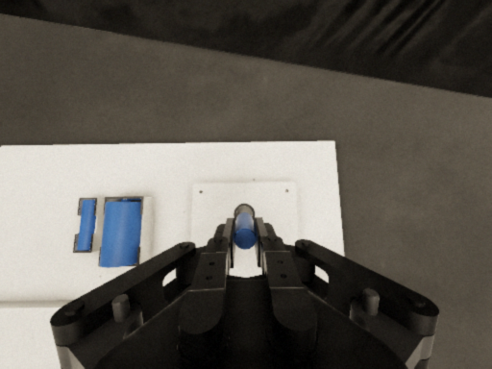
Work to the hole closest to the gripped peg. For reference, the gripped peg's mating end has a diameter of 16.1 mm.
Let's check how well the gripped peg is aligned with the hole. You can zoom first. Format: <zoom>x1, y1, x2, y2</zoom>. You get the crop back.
<zoom>190, 160, 290, 260</zoom>
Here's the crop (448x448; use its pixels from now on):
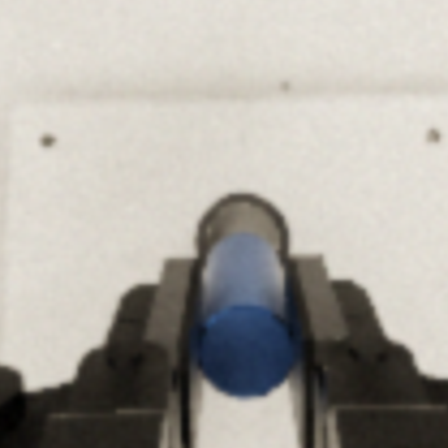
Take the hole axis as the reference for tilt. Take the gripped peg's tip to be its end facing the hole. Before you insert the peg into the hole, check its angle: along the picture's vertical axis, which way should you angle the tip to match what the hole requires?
Down
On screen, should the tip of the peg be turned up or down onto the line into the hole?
down
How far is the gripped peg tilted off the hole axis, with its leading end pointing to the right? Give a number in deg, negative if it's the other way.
-1
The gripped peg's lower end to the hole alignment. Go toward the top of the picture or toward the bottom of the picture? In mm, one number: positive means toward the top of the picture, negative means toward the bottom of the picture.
6
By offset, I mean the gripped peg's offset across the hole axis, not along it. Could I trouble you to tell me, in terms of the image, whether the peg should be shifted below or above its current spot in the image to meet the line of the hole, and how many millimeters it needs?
Above, 6 mm
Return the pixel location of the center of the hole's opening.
(242, 240)
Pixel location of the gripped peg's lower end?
(242, 266)
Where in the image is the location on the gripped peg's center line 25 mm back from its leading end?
(243, 303)
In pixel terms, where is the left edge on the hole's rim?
(205, 240)
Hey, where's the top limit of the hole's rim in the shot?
(242, 203)
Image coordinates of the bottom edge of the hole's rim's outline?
(242, 277)
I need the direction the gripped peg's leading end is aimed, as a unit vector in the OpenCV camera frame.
[-0.01, -0.09, 1.00]
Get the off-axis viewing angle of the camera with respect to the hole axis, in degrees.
1 deg
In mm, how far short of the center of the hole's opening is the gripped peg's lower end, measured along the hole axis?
Hard to tell from nearly end-on: roughly 0 to 20 mm. A look from the side would help.
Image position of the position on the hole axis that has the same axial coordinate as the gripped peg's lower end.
(242, 240)
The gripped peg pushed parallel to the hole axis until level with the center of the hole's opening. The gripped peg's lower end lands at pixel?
(243, 265)
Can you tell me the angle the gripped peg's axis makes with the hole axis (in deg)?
14 deg
